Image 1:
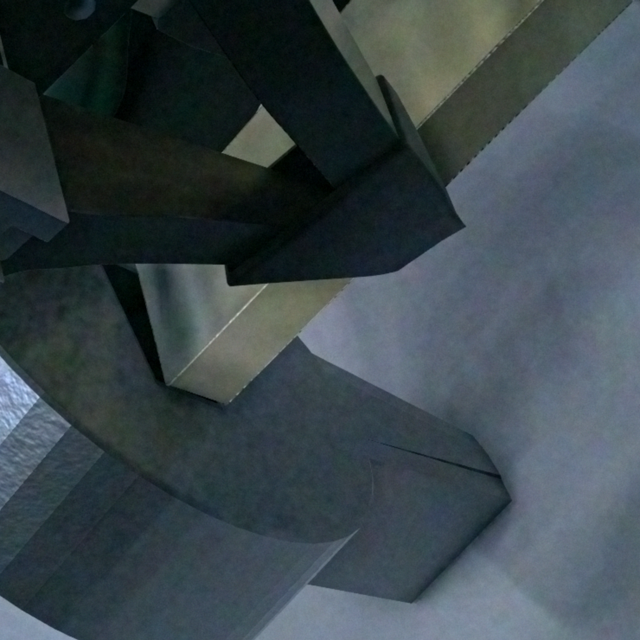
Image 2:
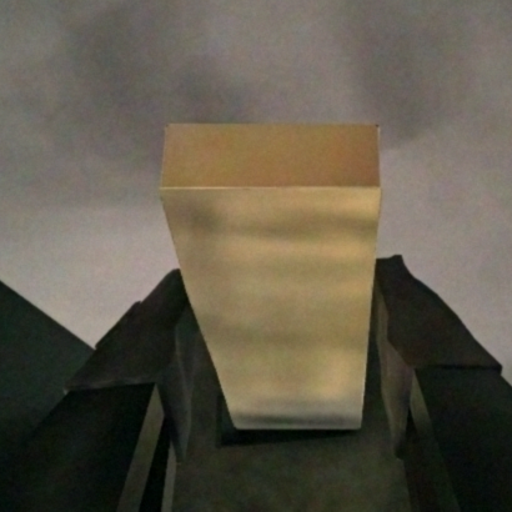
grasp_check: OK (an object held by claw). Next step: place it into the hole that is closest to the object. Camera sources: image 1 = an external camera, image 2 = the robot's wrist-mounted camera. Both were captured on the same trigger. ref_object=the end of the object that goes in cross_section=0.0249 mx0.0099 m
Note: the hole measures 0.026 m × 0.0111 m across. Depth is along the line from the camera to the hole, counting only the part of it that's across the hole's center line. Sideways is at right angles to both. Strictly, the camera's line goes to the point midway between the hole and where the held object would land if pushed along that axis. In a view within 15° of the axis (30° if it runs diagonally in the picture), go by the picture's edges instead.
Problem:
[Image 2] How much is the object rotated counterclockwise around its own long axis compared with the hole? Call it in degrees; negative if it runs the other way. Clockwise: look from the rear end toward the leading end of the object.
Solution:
-2
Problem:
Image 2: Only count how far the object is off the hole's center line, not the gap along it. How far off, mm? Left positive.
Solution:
-3 mm
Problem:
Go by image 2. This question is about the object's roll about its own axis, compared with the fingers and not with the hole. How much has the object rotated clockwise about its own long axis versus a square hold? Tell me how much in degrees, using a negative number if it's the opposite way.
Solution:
+2
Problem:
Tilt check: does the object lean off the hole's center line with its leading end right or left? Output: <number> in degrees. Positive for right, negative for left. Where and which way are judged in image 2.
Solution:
-7
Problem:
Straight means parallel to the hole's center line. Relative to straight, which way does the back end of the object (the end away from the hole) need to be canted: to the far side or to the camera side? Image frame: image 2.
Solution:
Far side
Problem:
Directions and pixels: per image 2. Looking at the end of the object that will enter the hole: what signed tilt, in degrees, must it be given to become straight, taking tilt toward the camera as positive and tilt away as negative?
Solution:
7°
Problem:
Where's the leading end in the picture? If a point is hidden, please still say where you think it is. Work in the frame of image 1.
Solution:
(177, 330)
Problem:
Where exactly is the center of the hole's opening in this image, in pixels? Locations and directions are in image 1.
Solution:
(157, 329)
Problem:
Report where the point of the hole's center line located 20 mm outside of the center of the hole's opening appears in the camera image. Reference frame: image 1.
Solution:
(247, 222)
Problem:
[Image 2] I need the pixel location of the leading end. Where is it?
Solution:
(297, 405)
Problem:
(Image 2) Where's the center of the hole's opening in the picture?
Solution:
(284, 414)
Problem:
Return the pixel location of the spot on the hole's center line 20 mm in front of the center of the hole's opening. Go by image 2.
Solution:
(261, 365)
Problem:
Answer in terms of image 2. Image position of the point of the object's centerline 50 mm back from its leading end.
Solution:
(284, 275)
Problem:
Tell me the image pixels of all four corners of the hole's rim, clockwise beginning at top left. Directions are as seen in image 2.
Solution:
(222, 395), (347, 382), (350, 433), (220, 446)
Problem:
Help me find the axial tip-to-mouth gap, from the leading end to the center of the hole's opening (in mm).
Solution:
3 mm
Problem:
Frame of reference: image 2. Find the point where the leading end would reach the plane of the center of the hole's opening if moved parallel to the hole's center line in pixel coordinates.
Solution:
(300, 412)
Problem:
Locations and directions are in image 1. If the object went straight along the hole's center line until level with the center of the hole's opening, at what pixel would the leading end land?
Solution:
(165, 345)
